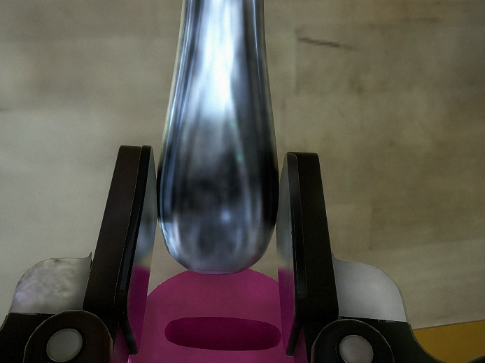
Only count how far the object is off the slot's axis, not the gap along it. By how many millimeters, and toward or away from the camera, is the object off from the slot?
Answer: 2 mm away from the camera.

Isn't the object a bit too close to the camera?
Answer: No

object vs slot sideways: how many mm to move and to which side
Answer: 3 mm, right

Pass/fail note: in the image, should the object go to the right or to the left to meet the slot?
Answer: To the right

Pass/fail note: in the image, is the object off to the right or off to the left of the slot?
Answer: Off to the left

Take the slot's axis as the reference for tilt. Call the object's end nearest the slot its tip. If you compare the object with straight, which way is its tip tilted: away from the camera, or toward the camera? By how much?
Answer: Toward the camera, 9 degrees

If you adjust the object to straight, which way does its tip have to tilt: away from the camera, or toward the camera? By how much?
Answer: Away from the camera, 9 degrees

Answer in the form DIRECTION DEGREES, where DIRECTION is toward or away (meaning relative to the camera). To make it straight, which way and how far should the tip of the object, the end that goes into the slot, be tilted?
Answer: away 9
